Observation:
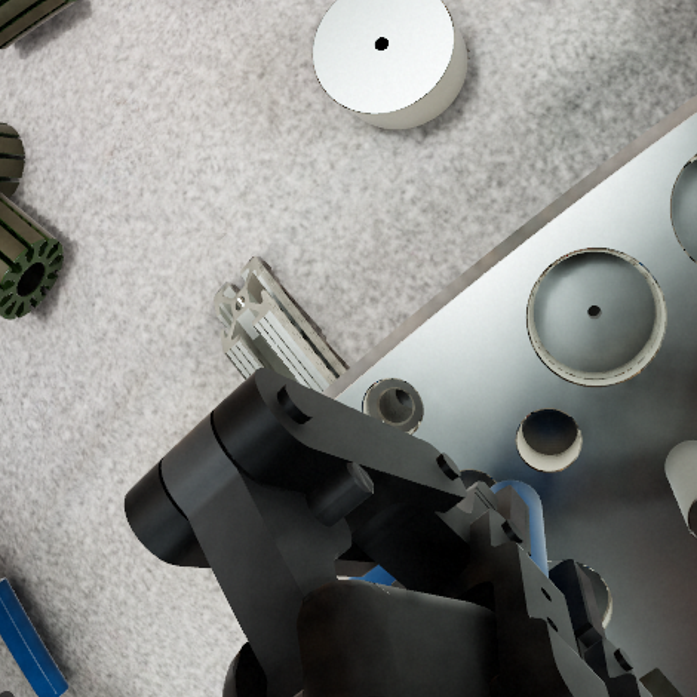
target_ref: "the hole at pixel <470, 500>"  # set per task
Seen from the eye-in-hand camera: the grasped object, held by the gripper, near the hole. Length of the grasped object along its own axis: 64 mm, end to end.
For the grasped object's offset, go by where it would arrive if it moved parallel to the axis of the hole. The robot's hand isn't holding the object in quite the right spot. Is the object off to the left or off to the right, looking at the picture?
It's off to the right.
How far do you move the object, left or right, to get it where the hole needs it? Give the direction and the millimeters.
12.2 mm left
